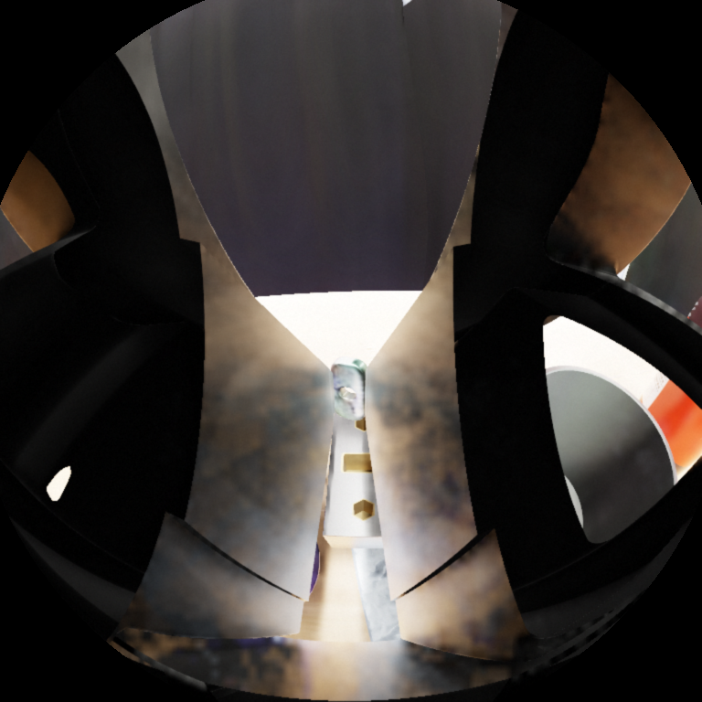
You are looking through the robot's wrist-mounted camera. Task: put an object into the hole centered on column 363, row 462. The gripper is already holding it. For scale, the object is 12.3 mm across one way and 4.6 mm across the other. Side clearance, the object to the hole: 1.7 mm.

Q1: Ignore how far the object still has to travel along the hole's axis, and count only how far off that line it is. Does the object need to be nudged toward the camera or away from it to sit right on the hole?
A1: Toward it
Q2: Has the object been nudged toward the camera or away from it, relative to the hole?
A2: Away from it
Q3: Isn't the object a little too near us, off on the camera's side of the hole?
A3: No
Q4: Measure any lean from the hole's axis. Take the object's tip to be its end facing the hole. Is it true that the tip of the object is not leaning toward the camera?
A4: No
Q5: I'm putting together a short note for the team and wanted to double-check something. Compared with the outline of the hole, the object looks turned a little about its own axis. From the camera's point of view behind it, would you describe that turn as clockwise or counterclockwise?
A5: Clockwise
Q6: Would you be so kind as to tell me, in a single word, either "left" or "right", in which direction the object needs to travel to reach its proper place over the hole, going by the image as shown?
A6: right
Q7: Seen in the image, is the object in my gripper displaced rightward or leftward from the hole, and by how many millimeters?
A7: Leftward, 4.4 mm
